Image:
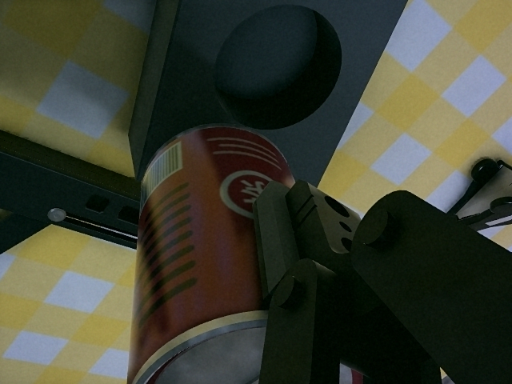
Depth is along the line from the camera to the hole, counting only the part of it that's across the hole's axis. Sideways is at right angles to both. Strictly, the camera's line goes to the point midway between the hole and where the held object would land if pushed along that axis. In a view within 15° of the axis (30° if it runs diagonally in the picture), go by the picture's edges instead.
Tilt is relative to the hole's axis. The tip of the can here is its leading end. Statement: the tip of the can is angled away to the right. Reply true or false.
true
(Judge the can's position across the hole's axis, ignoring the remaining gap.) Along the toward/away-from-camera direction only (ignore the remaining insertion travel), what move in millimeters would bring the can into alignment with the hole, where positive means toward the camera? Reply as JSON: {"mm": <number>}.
{"mm": 6.2}
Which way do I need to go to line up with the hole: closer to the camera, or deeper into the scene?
Closer to the camera.
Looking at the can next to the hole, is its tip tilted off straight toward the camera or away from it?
Its tip is tilted off away from the camera.
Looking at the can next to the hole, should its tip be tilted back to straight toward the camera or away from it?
Its tip should be tilted back toward the camera.
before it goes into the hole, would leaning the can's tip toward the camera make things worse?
no
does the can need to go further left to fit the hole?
no
